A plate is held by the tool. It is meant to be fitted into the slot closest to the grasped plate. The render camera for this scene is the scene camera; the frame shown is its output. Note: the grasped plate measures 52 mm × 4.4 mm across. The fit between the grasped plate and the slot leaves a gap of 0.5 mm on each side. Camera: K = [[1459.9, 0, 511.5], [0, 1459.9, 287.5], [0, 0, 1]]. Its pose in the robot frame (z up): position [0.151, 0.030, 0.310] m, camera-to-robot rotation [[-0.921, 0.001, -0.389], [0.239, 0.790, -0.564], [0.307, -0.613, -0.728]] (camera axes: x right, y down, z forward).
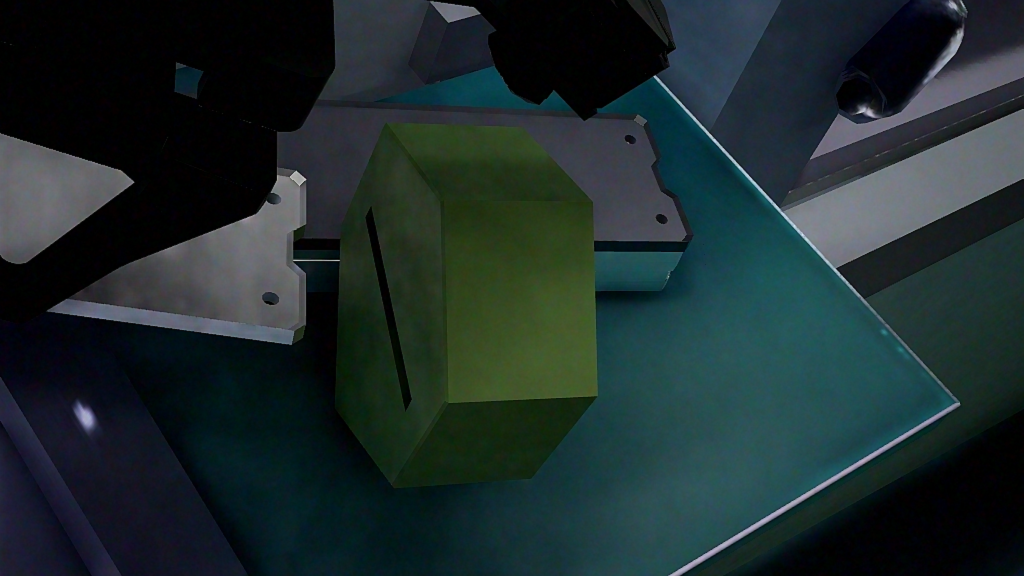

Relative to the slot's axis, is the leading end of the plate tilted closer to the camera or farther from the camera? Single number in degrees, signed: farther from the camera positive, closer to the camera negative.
-6
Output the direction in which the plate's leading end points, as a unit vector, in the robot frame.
[-0.98, 0.18, -0.01]
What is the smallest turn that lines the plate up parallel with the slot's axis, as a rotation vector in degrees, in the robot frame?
[0, 1, 11]
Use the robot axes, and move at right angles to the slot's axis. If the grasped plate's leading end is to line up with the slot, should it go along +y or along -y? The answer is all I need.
+y
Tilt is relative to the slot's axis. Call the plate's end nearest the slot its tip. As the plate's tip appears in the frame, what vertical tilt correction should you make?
Tip tilted up
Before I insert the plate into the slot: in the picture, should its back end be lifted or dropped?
Dropped
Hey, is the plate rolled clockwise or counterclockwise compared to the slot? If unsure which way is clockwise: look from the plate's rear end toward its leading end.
Counterclockwise
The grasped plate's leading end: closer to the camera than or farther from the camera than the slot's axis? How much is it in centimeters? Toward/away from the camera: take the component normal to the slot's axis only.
Farther, 0.85 cm
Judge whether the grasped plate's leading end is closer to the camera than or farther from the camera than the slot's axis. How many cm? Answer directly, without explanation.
Farther, 0.85 cm
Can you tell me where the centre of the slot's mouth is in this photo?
[387, 304]
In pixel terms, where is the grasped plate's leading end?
[305, 254]
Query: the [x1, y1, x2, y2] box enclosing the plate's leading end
[302, 174, 307, 341]
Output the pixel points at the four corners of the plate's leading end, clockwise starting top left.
[307, 174], [307, 328], [302, 341], [303, 187]
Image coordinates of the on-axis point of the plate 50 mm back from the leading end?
[83, 220]
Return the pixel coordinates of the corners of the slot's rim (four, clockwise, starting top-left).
[370, 204], [411, 400], [405, 411], [365, 217]
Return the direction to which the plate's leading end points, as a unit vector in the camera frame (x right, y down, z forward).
[0.95, 0.15, 0.29]
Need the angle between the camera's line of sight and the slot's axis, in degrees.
71°
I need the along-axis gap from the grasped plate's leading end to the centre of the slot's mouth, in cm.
1.71 cm
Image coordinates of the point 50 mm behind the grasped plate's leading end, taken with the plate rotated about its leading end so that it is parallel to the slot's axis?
[83, 255]
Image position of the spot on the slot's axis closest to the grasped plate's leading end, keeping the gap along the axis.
[315, 306]
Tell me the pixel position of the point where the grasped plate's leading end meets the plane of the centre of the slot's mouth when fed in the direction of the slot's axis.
[375, 254]
